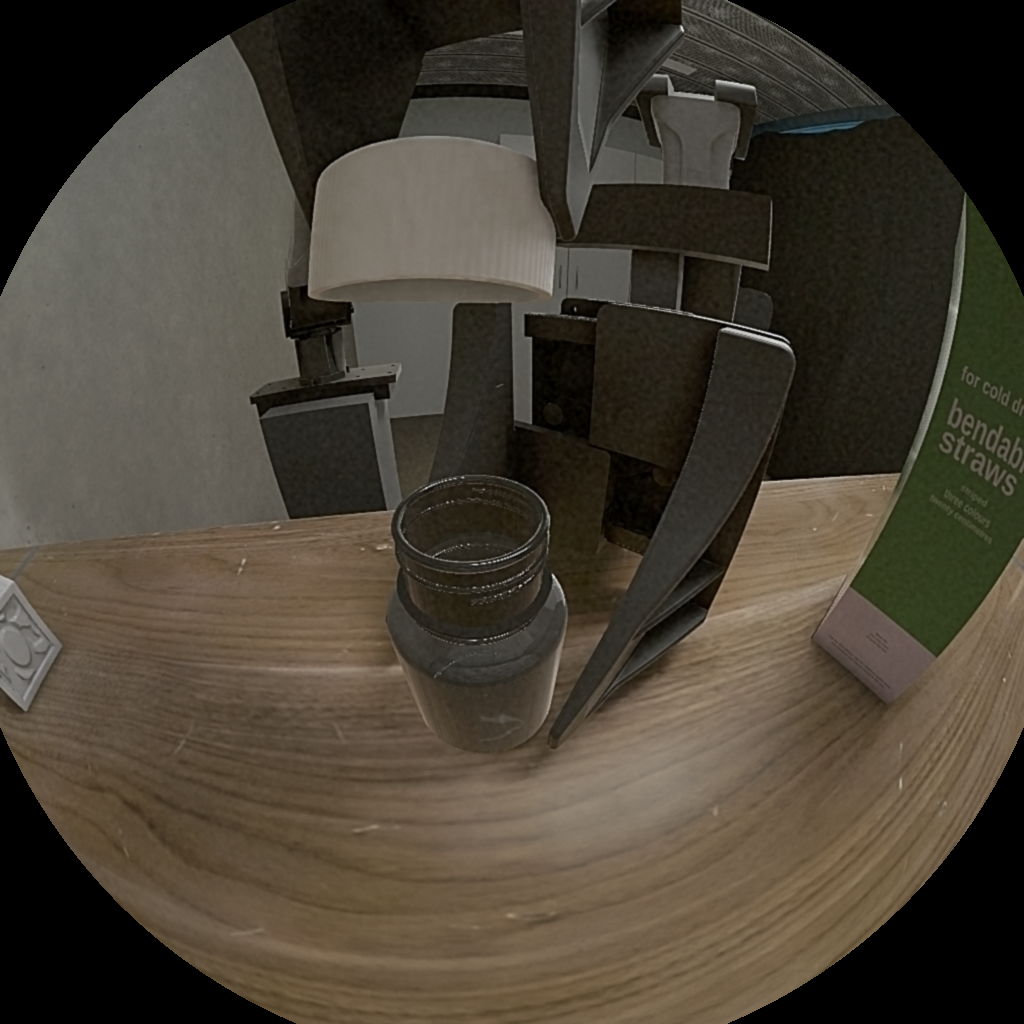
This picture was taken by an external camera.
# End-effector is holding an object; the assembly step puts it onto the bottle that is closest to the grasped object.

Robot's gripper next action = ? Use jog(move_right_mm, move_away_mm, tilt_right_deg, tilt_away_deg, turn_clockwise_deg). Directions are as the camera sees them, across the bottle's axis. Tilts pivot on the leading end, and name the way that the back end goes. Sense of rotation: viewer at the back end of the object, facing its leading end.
jog(4.8, 2.3, -4, -8, 0)
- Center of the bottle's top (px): (469, 512)
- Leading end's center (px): (429, 293)
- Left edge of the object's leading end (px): (314, 299)
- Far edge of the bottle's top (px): (464, 473)
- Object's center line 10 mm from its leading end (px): (433, 233)
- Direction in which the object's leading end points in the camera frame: [-0.07, 0.89, 0.44]
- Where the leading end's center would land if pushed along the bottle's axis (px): (446, 521)
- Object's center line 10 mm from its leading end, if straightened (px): (428, 232)
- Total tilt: 9.0°
